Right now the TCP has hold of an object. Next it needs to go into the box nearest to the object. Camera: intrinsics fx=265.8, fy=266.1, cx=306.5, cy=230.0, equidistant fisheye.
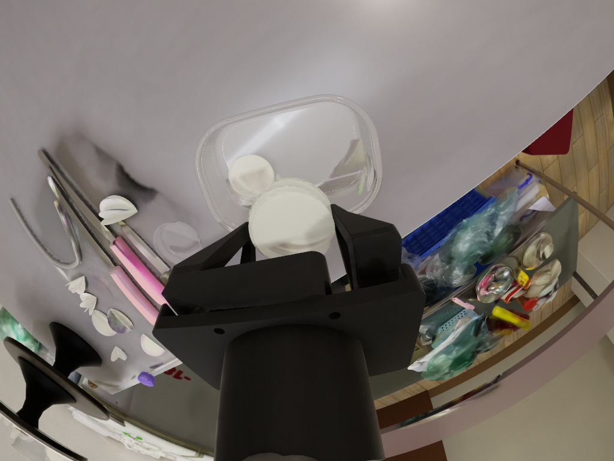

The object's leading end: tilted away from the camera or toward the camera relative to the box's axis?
away

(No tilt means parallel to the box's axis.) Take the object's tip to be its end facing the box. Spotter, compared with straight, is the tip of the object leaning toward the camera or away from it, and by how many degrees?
Away from the camera, 4°

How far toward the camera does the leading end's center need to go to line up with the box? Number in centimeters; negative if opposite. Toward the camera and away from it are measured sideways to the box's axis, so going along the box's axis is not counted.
+2.32
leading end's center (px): [292, 211]
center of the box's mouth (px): [286, 173]
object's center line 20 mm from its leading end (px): [291, 223]
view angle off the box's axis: 19°
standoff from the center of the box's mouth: 1.46 cm
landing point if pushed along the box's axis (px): [293, 202]
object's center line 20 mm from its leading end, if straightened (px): [291, 225]
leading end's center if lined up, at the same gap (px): [285, 180]
